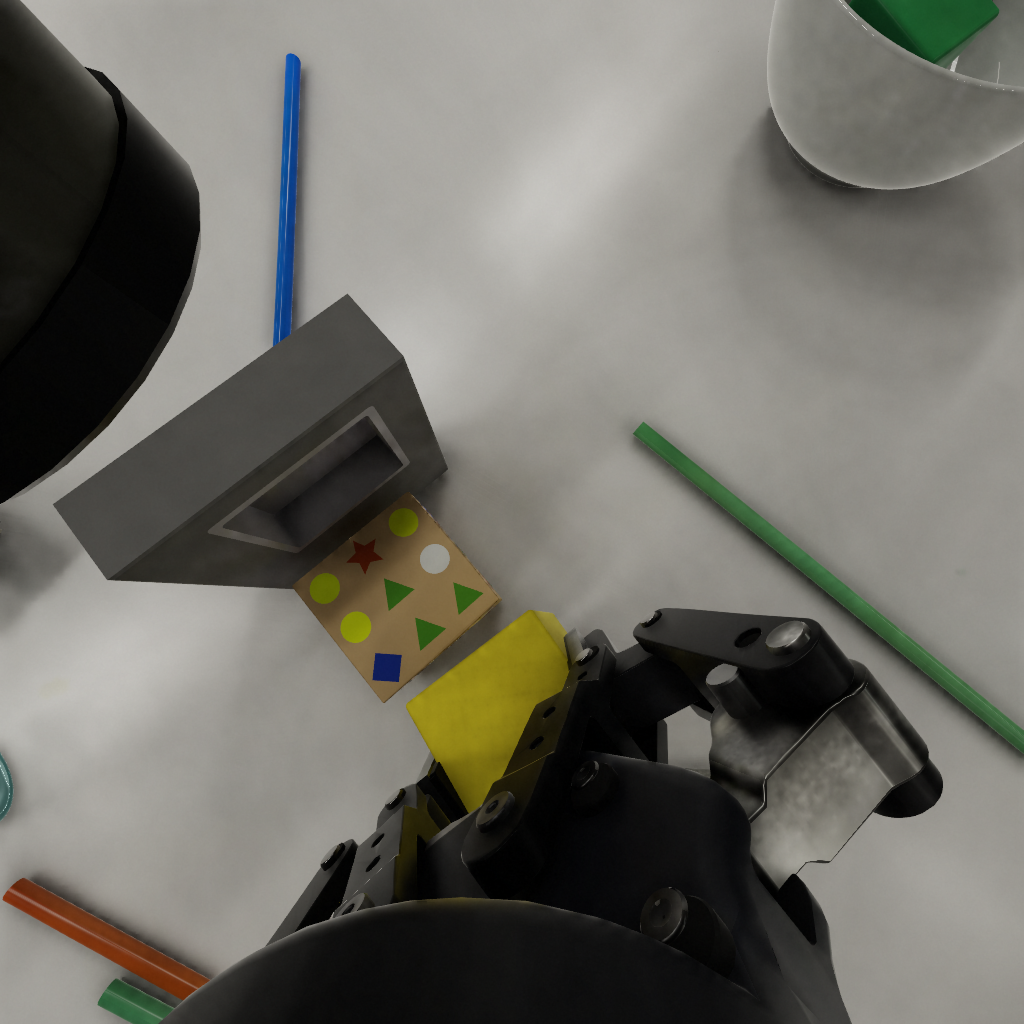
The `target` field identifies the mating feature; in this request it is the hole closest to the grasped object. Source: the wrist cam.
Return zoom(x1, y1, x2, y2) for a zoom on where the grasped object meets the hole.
zoom(150, 350, 720, 920)
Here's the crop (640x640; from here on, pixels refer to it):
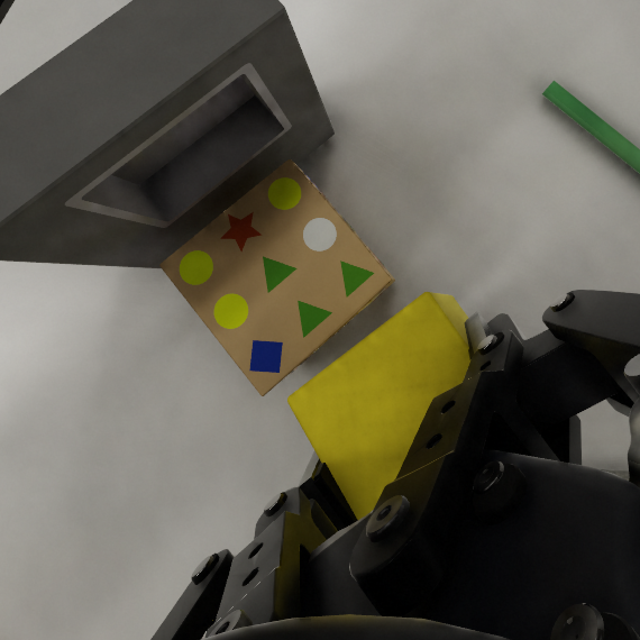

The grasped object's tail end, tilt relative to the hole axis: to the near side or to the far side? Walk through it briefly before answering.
If it were straight, the grasped object would be seen about 94° from end-on
It's seen about 84° from end-on
Its tail end leans 94 - 84 = 10° to the near side, so its leading end points to the far side
=> Near side

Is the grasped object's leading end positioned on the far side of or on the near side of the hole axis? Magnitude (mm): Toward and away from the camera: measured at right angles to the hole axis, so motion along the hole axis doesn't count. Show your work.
Leading end at (379, 338), hole at (201, 157)
Gap along the axis ≈ 76.0 mm
Pushed straight in, it lands at (231, 161)
Its miss has a component of 21.0 px to the far side
Scale that way ≈ 1.21 px/mm
Offset = 21.0 / 1.21 = 17.4 mm
=> 17.4 mm to the far side

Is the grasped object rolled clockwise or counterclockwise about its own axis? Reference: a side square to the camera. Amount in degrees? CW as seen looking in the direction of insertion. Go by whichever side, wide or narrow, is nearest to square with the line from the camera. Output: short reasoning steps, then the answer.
Across its leading end, its midline runs from (318, 385) to (441, 291)
Square to the camera, that would run from (312, 387) to (442, 293)
So it's rolled about 14° counterclockwise
=> 14° counterclockwise

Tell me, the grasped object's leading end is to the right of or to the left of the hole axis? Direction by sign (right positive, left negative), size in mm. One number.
6.5

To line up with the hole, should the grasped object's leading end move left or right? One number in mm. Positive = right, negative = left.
-6.5

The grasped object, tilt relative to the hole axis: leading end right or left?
Right

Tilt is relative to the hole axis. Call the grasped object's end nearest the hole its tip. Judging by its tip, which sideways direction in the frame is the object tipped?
Right

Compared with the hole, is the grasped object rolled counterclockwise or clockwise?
Counterclockwise
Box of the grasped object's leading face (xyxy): [283, 289, 451, 399]
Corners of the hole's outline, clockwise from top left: (78, 199), (243, 72), (284, 129), (168, 222)
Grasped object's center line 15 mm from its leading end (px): (406, 380)
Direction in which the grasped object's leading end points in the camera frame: [-0.57, -0.76, 0.31]
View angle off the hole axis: 67°
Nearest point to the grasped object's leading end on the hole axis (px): (365, 357)
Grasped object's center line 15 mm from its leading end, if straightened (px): (410, 376)
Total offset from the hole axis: 18.6 mm
